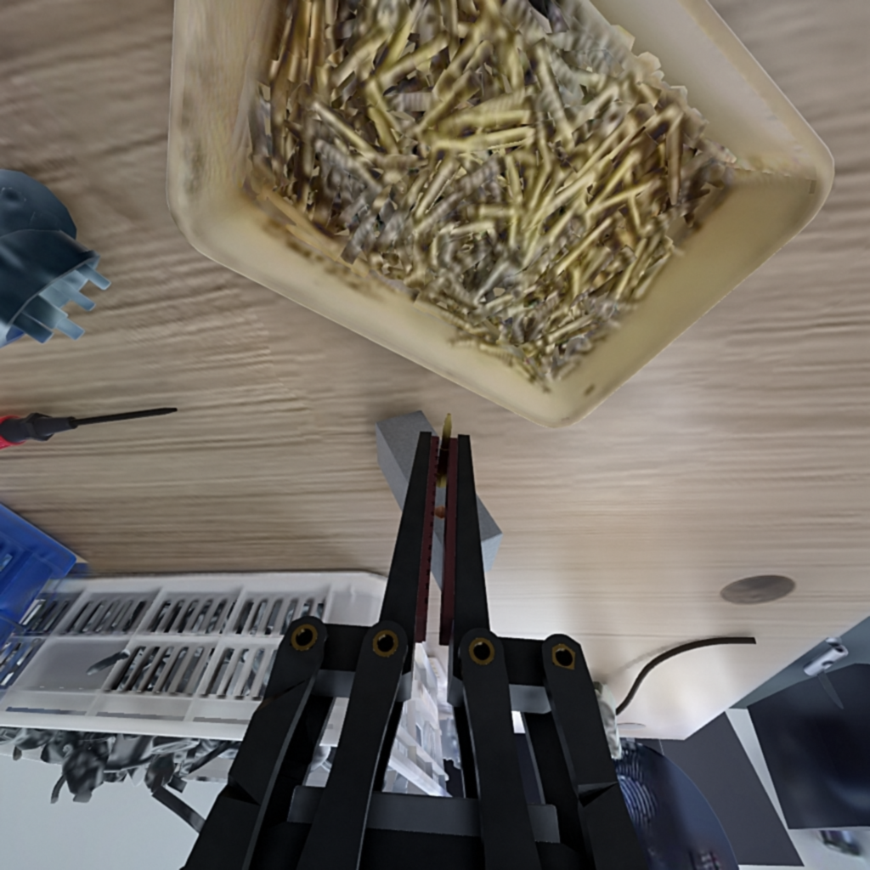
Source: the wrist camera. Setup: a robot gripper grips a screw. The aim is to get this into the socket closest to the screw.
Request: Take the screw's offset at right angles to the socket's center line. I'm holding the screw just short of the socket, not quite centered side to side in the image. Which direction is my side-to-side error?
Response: Leftward.
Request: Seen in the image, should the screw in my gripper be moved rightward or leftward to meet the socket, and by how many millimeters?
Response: Rightward, 2.1 mm
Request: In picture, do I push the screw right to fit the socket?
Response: Yes
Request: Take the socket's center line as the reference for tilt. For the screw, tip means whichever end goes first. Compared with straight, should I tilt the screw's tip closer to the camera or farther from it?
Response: Farther from the camera.
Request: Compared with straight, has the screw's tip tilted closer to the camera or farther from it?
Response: Closer to the camera.
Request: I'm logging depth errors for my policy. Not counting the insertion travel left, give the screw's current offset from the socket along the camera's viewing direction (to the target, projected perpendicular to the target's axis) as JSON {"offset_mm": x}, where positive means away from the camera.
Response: {"offset_mm": -7.3}
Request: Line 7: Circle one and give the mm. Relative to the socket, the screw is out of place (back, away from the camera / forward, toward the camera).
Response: Forward, toward the camera, 7.3 mm
